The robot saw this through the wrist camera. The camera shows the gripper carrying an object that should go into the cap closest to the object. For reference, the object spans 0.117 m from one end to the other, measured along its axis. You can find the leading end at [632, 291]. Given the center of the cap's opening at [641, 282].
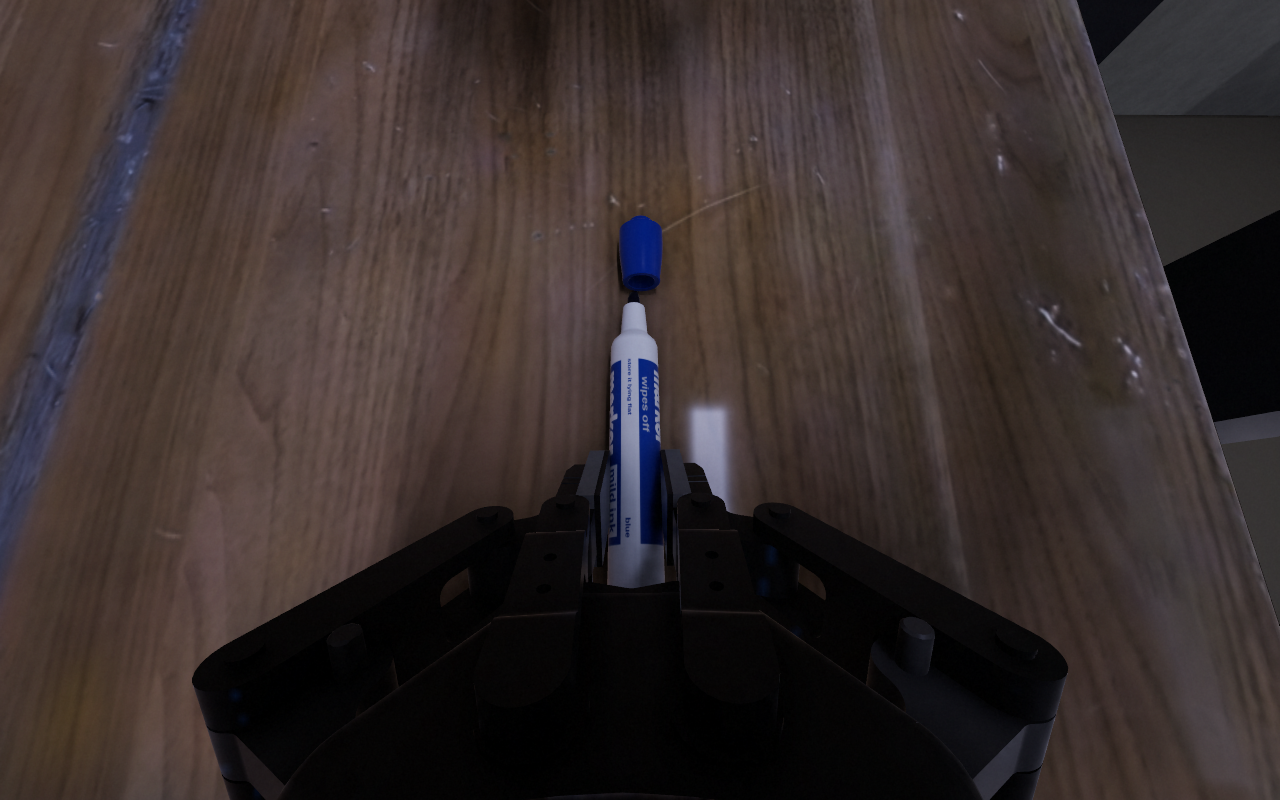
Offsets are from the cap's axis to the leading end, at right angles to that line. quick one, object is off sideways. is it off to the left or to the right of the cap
to the left

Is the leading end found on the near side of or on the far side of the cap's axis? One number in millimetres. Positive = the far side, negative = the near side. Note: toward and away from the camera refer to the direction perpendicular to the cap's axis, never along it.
3.3

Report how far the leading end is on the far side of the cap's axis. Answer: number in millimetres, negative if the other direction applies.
3.3

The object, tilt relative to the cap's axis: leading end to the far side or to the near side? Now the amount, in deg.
7 degrees to the far side
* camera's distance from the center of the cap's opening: 19.1 cm
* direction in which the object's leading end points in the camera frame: [-0.01, -0.92, 0.38]
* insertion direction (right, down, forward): [-0.01, -0.97, 0.26]
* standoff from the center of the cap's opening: 2.1 mm
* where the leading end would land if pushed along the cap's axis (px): [632, 286]
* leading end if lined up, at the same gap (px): [641, 287]
